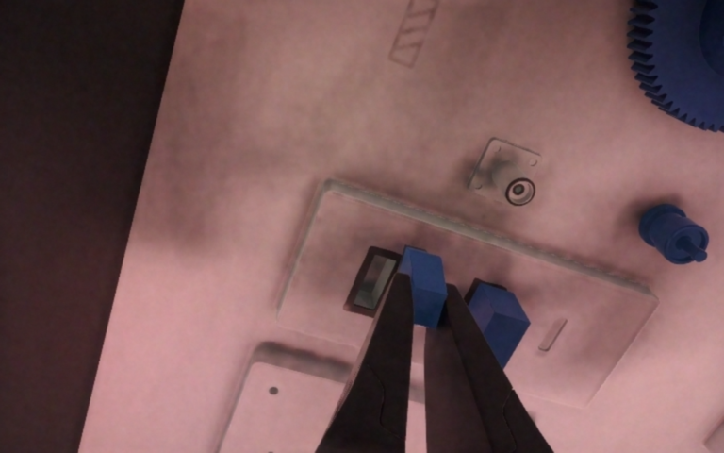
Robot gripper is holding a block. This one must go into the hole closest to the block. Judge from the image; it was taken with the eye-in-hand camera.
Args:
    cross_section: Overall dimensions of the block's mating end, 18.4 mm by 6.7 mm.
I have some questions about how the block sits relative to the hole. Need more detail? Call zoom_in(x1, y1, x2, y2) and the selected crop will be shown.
zoom_in(310, 150, 530, 370)
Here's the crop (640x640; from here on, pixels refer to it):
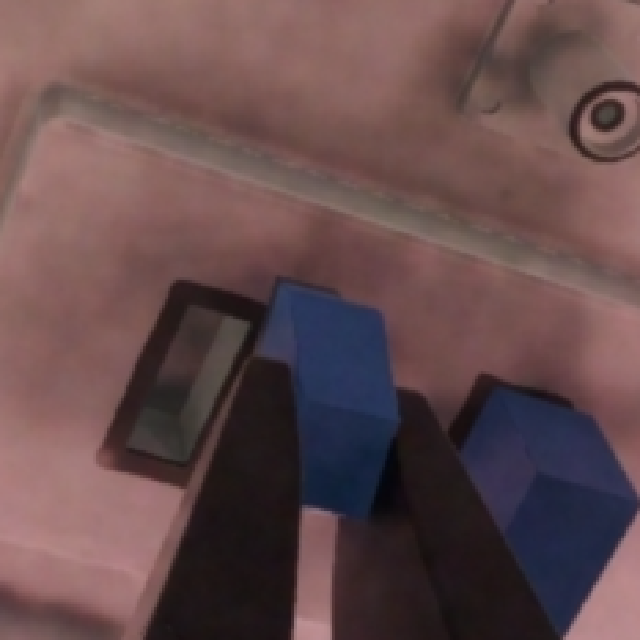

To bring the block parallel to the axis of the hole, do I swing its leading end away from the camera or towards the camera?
towards

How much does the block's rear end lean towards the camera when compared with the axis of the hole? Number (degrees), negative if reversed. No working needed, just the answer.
11

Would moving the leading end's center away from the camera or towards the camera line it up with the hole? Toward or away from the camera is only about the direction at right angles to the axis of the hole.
away

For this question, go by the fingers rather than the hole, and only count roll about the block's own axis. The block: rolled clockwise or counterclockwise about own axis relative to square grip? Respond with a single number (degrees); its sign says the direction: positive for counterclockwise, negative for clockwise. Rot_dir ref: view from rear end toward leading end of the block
-1

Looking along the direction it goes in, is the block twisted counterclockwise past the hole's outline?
Yes.

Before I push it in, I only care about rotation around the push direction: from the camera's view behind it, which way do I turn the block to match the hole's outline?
Clockwise

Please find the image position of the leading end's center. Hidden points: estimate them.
(281, 365)

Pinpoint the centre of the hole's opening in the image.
(187, 388)

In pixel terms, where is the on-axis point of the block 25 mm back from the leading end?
(334, 457)

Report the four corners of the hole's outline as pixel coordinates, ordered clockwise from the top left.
(188, 302), (254, 323), (186, 469), (123, 450)

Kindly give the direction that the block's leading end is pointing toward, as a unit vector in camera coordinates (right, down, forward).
[-0.11, -0.24, 0.96]

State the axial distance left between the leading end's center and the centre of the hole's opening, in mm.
4 mm

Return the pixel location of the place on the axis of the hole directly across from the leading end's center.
(191, 409)

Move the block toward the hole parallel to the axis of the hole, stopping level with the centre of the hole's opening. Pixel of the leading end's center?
(276, 344)

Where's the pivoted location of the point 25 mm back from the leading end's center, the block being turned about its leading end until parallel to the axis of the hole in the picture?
(318, 507)
